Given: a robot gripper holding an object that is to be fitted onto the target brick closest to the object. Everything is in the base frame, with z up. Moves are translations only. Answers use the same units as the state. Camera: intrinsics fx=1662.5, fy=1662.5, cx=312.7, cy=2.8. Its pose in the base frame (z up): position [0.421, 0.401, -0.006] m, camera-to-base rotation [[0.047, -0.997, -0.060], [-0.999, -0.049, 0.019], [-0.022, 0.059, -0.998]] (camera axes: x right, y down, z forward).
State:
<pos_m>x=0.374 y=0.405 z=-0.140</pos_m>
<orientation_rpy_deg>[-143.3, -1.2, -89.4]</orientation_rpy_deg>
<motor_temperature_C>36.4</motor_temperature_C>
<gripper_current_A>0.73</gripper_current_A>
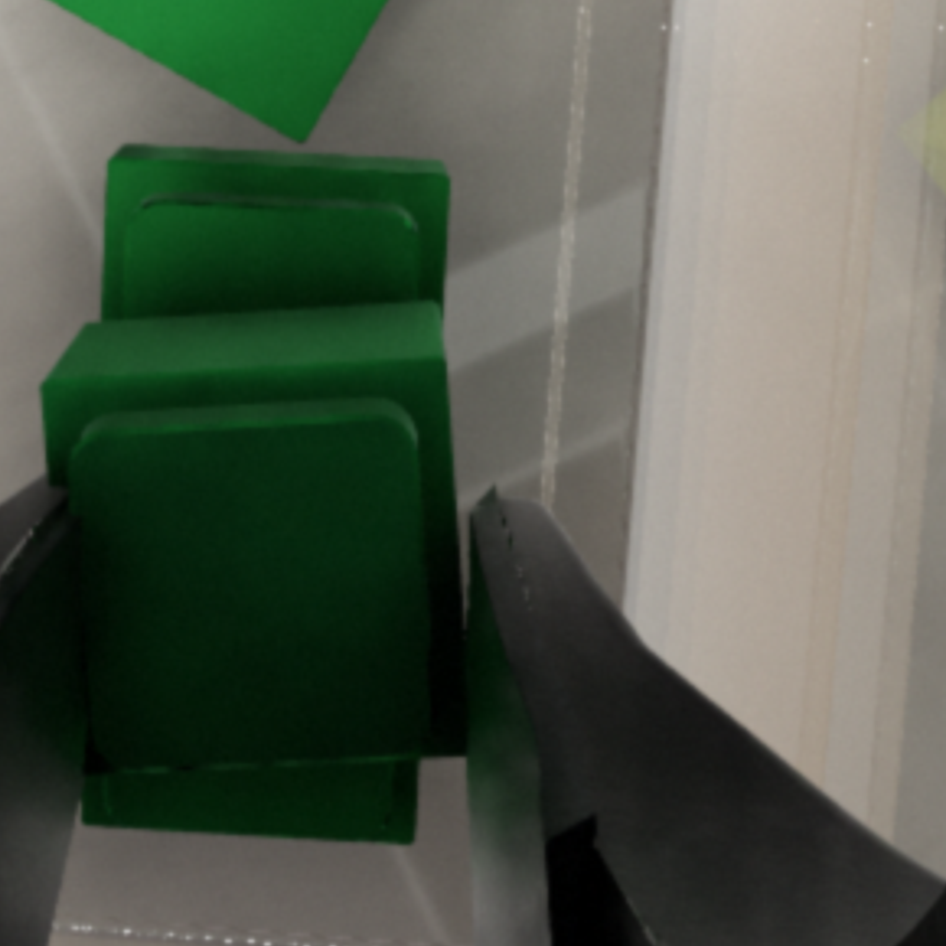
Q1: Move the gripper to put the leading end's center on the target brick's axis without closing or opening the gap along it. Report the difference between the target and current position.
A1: x=-0.004 y=0.001 z=0.000
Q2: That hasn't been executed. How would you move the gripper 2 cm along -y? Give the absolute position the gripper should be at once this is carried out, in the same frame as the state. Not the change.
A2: x=0.374 y=0.385 z=-0.140
